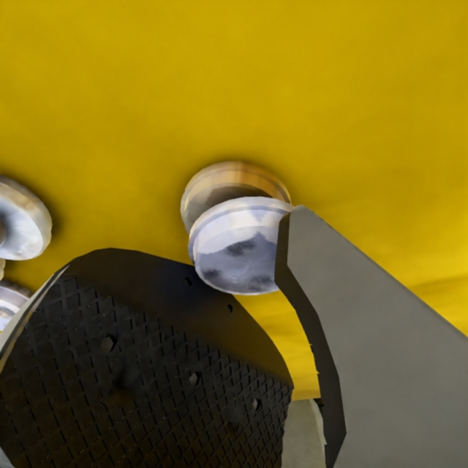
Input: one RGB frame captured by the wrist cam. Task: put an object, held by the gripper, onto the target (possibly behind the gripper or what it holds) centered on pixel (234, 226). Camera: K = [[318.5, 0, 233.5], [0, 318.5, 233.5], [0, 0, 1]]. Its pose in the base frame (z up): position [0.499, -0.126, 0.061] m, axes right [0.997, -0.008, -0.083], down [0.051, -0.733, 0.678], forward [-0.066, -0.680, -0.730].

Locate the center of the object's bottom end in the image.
(250, 240)
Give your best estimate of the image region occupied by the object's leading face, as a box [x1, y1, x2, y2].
[189, 194, 311, 274]
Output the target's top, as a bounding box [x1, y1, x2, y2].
[183, 182, 286, 260]
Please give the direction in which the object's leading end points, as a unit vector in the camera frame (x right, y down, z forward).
[-0.02, -0.75, 0.67]
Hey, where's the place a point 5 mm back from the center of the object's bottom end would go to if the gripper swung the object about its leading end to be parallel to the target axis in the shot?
(249, 257)
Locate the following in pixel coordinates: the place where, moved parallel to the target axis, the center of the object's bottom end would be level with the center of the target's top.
(251, 226)
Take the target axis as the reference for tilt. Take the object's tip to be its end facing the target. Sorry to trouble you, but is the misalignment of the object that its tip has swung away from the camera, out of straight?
No
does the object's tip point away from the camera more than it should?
no
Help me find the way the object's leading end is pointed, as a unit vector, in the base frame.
[-0.11, 0.09, -0.99]
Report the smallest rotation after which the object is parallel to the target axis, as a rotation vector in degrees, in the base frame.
[-5, -6, 0]
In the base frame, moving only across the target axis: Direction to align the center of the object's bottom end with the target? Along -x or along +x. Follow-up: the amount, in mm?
4 mm -x
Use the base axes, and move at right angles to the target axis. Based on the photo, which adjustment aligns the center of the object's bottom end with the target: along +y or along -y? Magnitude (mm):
0 mm
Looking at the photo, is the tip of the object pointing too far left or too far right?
It's pointing too far left.
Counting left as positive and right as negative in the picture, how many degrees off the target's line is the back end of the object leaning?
-6.4°
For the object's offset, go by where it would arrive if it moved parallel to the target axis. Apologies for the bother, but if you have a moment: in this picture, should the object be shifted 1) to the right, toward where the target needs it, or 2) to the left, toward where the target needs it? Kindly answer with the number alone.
2
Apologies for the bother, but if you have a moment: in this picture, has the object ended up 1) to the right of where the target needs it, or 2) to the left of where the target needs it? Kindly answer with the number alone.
1
